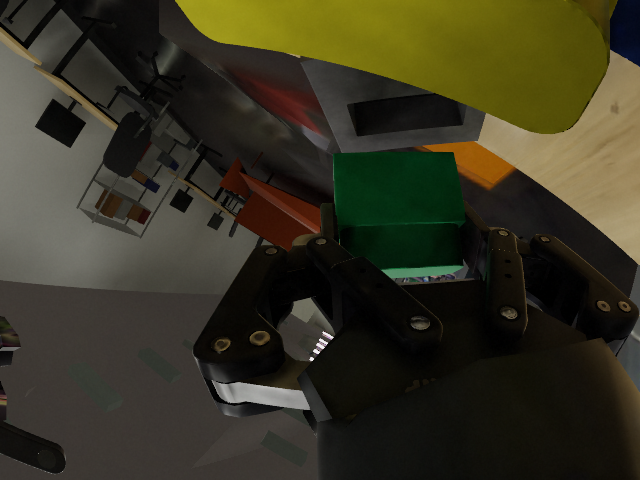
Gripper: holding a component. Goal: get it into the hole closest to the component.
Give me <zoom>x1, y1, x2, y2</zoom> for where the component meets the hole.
<zoom>240, 70, 530, 360</zoom>
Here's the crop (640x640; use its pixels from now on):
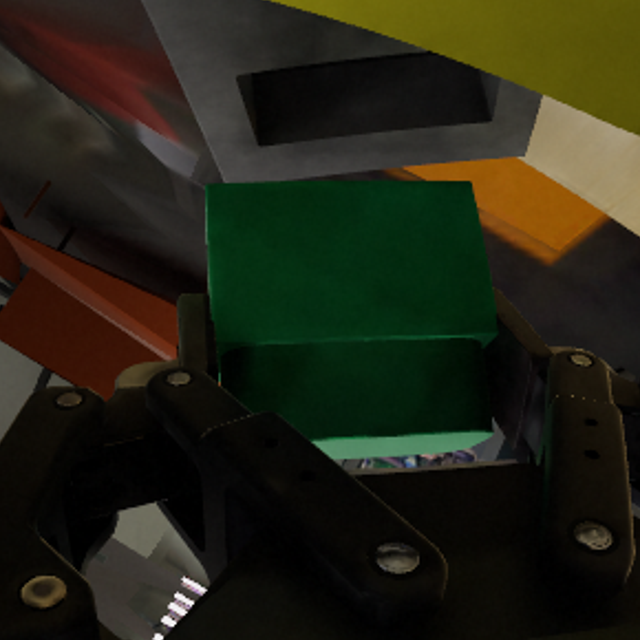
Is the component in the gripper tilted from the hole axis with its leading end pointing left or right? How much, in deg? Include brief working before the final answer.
Leading end at [333, 212]
50 mm back along its center line: [355, 412]
If it were straight, that would be at [353, 412]
The difference has a component of 1.8 px right
At about 4.43 px/mm, that's 1.8 / 4.43 = 0.4 mm
Its back end leans asin(0.4 / 50) = 0° that way
Final answer: 0°
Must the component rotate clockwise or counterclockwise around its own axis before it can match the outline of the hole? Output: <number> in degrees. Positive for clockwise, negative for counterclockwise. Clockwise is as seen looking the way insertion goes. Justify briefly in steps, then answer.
Across its leading end, its midline runs from [205, 215] to [454, 211]
Matched to the hole, that would run from [208, 228] to [459, 198]
So it's rolled about 13° clockwise
Final answer: -13
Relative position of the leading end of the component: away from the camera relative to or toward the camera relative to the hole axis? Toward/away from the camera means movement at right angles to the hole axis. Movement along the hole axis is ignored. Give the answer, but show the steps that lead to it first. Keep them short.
Leading end at [333, 212], hole at [374, 97]
Gap along the axis ≈ 27.0 mm
Pushed straight in, it lands at [321, 121]
Its miss has a component of 16.8 px away from the camera
Scale that way ≈ 2.19 px/mm
Offset = 16.8 / 2.19 = 7.7 mm
Final answer: away
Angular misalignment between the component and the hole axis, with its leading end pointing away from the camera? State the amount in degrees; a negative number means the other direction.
+1
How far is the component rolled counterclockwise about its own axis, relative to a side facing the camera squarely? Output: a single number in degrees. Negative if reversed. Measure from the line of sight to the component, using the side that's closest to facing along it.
-12
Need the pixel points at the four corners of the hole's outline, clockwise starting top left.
[234, 75], [506, 45], [492, 122], [258, 147]
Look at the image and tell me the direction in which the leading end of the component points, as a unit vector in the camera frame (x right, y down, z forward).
[-0.03, -0.96, 0.27]
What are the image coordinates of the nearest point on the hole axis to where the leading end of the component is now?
[390, 190]
